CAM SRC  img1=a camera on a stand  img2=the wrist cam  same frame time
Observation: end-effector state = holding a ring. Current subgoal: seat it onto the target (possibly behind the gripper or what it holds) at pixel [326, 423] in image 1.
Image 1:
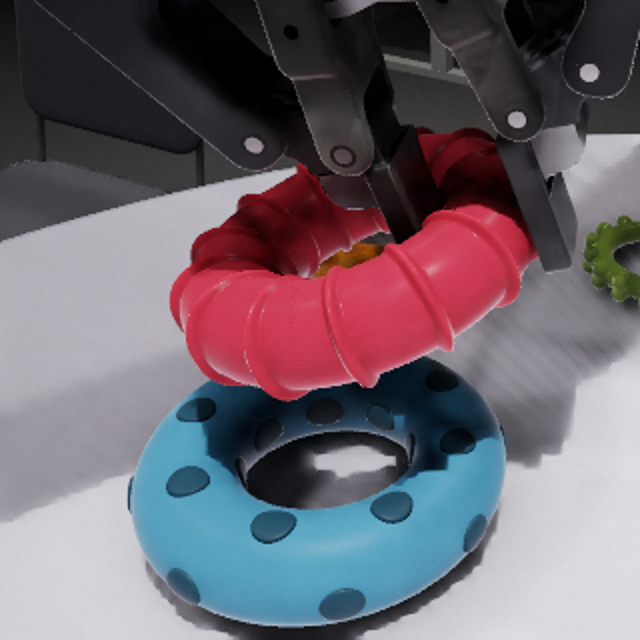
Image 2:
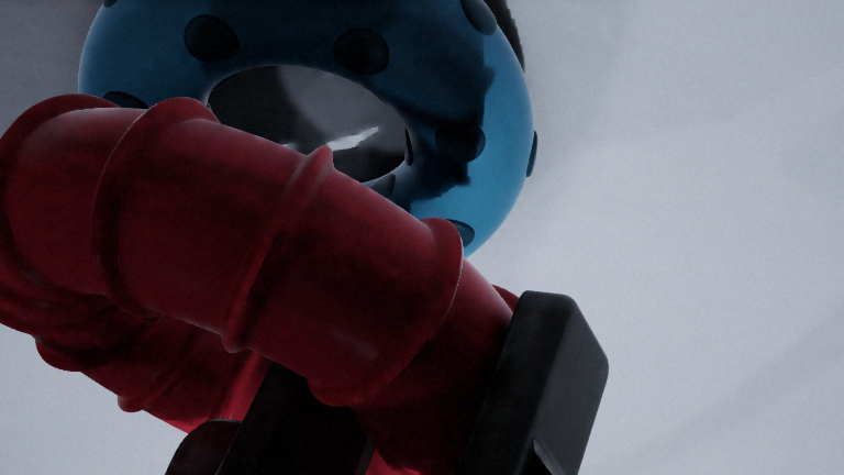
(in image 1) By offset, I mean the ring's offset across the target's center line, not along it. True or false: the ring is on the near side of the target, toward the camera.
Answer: False

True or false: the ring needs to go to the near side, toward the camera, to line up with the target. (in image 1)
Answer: True

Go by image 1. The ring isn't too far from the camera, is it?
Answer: Yes, it is.

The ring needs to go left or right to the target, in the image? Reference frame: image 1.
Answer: Left

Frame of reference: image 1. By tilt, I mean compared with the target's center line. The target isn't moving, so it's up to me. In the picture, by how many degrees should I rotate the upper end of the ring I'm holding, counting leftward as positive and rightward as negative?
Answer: -20.3°

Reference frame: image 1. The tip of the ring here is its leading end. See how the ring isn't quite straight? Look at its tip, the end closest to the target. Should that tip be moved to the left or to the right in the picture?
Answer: Left

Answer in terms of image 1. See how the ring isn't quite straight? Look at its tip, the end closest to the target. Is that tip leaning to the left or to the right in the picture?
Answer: Right
